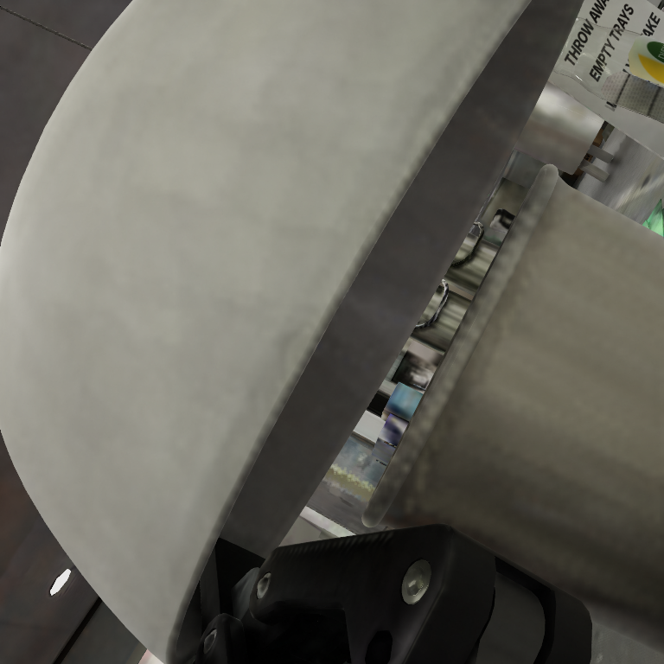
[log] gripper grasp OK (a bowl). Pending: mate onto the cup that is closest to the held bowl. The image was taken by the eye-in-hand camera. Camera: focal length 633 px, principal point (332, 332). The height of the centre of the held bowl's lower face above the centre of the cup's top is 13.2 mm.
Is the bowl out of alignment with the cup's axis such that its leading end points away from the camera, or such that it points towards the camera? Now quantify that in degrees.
0 degrees
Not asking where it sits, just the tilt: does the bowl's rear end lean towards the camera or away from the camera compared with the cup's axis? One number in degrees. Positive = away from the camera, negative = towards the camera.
0
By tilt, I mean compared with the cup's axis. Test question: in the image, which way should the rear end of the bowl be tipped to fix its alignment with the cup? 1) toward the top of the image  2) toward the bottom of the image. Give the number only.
2
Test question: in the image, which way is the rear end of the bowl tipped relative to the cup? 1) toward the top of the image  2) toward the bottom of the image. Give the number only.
1
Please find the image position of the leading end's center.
(398, 321)
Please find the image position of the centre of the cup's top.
(449, 345)
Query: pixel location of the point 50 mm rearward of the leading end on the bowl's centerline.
(225, 222)
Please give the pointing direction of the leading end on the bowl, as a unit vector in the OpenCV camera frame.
[0.85, 0.50, -0.16]
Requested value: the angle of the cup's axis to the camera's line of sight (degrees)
90 degrees
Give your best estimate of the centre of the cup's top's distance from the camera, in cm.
15.2 cm
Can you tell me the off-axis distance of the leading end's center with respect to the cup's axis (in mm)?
0.8 mm
